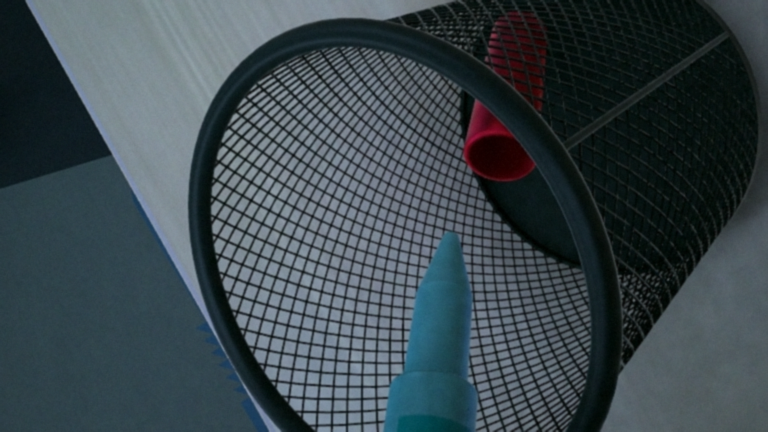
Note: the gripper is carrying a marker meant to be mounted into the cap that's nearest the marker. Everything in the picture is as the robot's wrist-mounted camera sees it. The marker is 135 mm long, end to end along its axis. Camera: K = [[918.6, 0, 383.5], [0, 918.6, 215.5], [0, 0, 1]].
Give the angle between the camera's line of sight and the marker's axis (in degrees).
54°
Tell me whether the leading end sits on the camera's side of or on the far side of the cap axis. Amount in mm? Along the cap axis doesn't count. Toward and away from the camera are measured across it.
camera's side, 3 mm
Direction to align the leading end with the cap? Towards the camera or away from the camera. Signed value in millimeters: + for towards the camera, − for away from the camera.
-3
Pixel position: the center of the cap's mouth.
[499, 157]
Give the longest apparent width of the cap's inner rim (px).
62 px
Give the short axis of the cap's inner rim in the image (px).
42 px
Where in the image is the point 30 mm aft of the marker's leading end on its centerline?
[436, 365]
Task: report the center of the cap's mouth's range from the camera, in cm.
20.7 cm
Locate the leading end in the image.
[451, 235]
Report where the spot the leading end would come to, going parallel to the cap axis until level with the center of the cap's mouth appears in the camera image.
[468, 143]
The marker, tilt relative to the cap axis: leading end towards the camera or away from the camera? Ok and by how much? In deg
towards, 1°
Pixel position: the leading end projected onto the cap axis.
[485, 249]
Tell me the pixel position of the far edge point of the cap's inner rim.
[495, 178]
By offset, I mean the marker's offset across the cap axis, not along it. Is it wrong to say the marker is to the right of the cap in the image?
Yes
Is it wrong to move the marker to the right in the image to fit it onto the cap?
No
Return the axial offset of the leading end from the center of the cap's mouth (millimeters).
26 mm
